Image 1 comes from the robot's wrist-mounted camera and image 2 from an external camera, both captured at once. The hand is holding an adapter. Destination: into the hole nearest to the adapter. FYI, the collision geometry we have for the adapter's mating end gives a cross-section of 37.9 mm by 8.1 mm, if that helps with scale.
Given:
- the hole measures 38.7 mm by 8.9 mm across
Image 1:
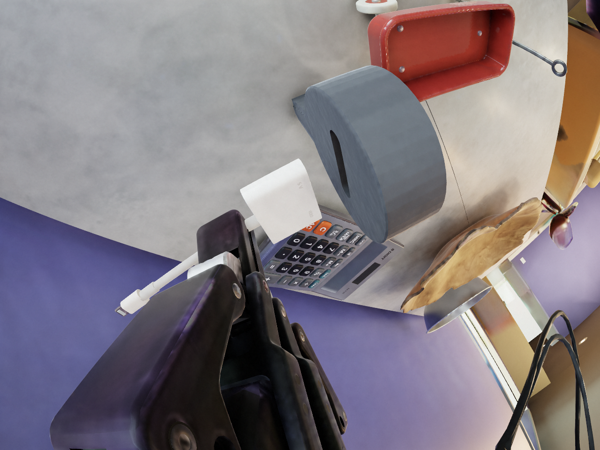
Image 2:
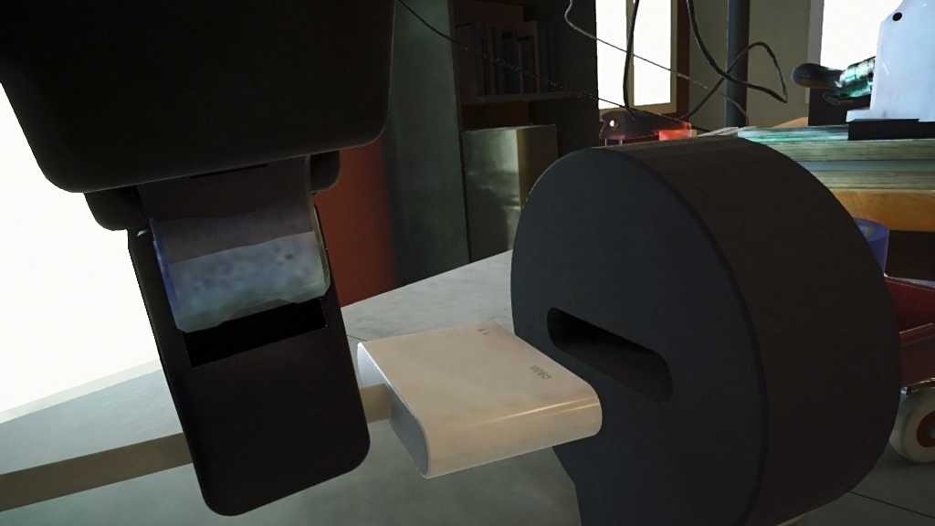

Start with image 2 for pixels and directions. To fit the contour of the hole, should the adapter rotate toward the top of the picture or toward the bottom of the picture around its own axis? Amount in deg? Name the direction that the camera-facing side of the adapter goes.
up, 3°
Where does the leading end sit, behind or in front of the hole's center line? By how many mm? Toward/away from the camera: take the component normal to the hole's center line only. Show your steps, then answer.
Image 2: leading end at (535, 370), hole at (600, 349)
Image 1: leading end at (311, 190), hole at (341, 167)
Let g be the gap along the axis, d the offset away from image 2's camera, and s the offset downward in image 2
s ≈ 0.7 mm
In image 2 it looks 11.2 mm out along the axis: 0.85 g + 0.52 d = 11.2
In image 1 it looks 3.9 mm across the axis (down is positive): -0.94 d - 0.34 s = 3.9
Solving: g = 15.9 mm, d = -4.4 mm
Final answer: in front, 4.4 mm
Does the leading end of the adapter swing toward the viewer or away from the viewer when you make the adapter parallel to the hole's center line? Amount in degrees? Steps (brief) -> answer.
If it were straight, the adapter would be seen about 64° from end-on
It's seen about 63° from end-on
Its rear end leans 64 - 63 = 1° toward the viewer, so its leading end points away from the viewer
Final answer: toward, 1°
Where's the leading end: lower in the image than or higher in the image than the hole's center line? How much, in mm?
lower, 0.7 mm
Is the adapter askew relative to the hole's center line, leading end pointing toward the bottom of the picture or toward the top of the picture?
down
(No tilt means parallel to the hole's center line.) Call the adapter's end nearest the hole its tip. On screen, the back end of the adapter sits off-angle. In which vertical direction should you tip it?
Down
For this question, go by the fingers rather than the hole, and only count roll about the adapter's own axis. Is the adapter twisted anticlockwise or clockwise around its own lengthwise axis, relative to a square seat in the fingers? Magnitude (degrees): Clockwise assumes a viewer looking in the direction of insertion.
clockwise, 4°
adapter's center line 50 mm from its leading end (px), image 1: (210, 245)
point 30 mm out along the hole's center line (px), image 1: (277, 196)
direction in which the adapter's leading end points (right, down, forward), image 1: [0.88, -0.48, 0.05]
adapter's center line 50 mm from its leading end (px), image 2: (217, 435)
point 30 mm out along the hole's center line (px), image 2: (449, 387)
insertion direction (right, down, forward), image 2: [0.92, -0.16, 0.37]
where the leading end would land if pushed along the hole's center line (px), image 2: (613, 350)
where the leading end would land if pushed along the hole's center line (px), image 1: (343, 175)
